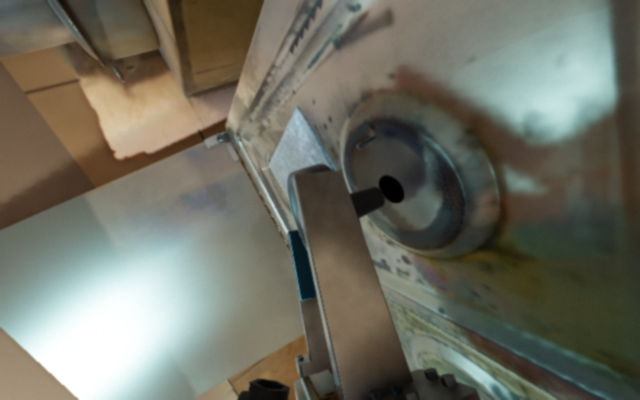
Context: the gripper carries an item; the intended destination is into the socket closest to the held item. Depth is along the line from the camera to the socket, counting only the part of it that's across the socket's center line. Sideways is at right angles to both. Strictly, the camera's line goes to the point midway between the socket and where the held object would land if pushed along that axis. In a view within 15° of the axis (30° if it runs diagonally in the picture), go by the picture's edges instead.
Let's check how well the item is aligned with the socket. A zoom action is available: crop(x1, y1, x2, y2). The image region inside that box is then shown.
crop(340, 140, 440, 240)
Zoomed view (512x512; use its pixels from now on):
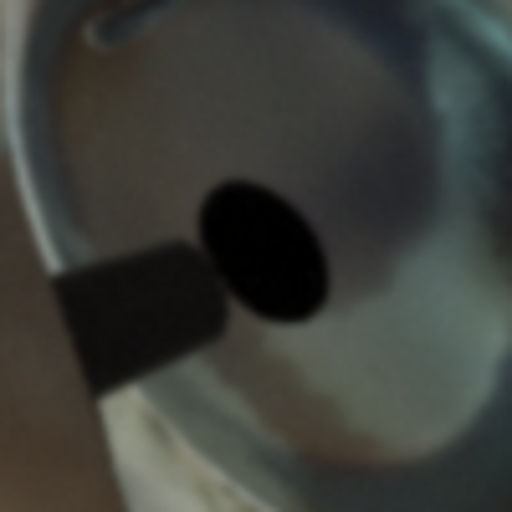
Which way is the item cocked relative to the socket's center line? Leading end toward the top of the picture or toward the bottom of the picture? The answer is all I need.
down
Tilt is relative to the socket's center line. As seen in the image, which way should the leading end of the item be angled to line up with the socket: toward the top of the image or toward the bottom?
top
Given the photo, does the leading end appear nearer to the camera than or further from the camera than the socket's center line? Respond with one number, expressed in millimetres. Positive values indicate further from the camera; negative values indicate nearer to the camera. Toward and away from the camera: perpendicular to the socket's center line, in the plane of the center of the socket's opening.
2.1
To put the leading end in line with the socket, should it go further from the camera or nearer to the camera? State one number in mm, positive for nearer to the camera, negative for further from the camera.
2.1
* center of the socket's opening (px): (260, 253)
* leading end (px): (195, 290)
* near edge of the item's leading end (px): (223, 270)
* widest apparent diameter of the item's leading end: 114 px
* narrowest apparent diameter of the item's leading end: 64 px
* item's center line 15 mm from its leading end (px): (100, 328)
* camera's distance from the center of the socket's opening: 15.9 cm
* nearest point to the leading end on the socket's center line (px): (207, 290)
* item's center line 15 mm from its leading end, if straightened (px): (113, 347)
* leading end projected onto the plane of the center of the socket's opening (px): (248, 254)
